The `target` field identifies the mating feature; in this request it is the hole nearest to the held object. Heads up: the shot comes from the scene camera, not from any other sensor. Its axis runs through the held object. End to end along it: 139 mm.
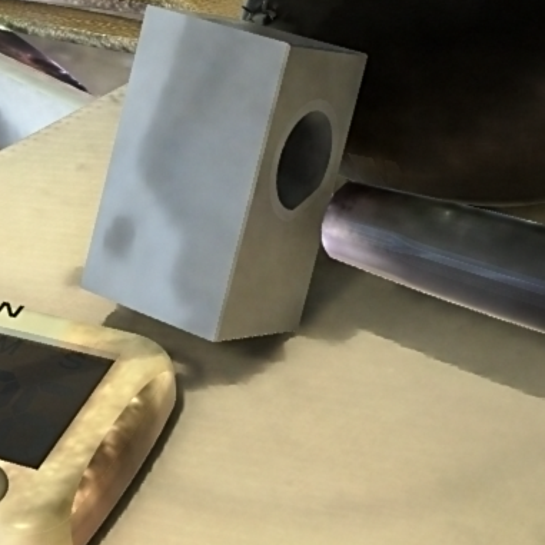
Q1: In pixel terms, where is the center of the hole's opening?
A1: (304, 160)
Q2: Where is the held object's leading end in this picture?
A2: (340, 218)
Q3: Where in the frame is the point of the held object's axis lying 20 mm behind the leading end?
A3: (432, 245)
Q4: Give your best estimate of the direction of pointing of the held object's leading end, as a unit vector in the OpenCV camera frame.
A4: [-0.78, -0.22, 0.59]
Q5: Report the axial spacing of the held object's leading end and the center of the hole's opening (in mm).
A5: 9.0
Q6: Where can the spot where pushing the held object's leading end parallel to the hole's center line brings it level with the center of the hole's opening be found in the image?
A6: (301, 205)
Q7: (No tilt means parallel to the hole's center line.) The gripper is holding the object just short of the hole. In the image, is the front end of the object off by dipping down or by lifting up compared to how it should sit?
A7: down
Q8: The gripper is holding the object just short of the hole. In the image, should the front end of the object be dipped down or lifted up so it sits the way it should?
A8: up
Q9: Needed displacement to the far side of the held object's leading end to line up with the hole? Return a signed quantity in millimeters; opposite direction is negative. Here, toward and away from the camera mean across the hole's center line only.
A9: -4.5
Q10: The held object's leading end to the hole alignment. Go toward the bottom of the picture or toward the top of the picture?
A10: up
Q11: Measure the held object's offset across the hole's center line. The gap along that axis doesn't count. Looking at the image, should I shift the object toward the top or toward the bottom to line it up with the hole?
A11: Shift it toward the top of the image.
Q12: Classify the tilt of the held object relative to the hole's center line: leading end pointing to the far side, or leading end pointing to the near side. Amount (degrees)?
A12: 0.9 degrees to the far side
